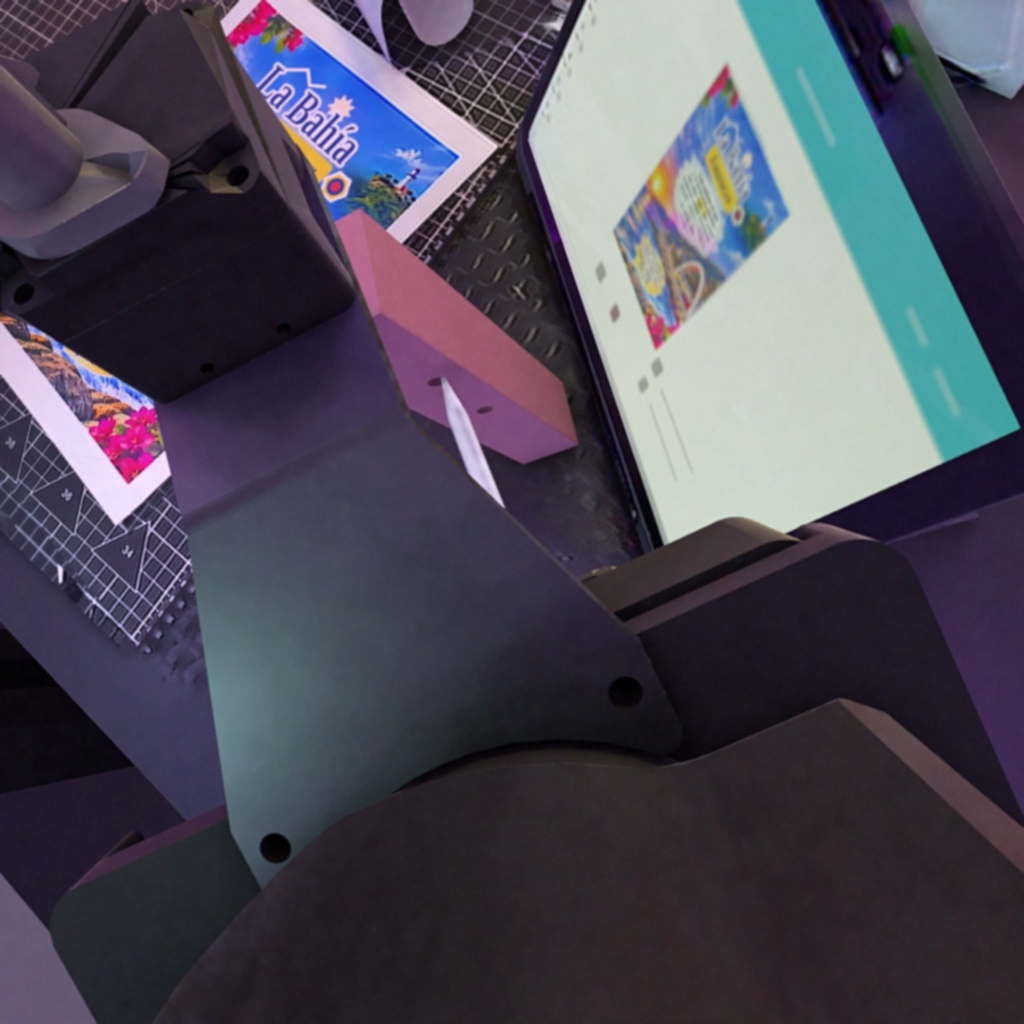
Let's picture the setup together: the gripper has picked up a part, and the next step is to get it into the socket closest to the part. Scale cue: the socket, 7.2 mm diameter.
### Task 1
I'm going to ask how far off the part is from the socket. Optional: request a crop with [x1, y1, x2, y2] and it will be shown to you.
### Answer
[370, 340, 490, 460]
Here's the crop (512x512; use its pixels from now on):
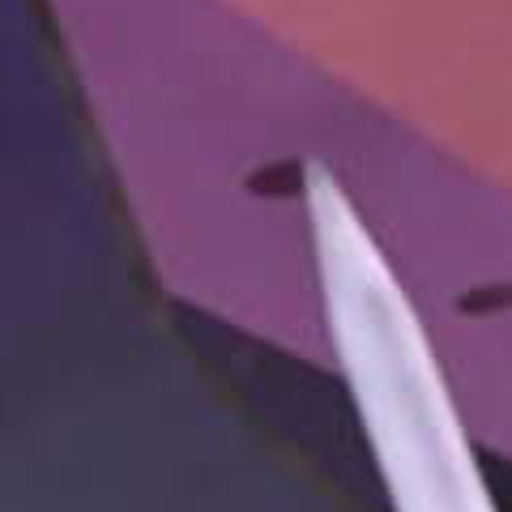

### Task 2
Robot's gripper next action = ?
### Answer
Tilt the part's tail end 6° to the left and 21° further from the camera, pivoting on its leading end. Shift the part 2.1 mm to the left and 9.2 mm further from the camera. Then push it straight in.
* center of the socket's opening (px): (286, 178)
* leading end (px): (310, 160)
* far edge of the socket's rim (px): (290, 196)
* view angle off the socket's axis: 65°
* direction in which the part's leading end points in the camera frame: [-0.31, -0.77, 0.56]
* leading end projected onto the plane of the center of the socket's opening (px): (302, 124)
